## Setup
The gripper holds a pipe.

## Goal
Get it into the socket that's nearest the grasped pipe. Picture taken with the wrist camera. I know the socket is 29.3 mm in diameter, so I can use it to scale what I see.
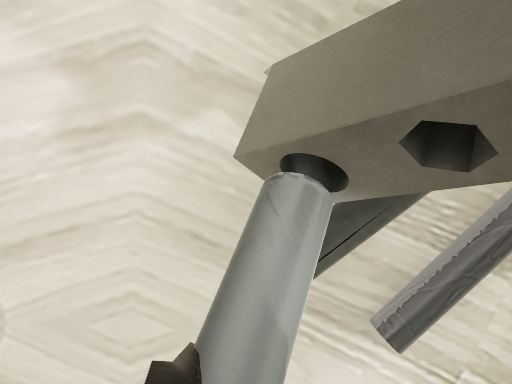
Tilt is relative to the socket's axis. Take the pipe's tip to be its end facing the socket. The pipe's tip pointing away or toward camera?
away
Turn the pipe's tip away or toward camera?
toward
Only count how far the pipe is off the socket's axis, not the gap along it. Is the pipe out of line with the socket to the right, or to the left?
left
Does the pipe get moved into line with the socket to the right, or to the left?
right
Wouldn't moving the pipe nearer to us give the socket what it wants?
No
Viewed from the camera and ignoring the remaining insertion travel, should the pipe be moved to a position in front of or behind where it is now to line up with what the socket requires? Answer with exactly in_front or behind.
behind
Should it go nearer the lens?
No
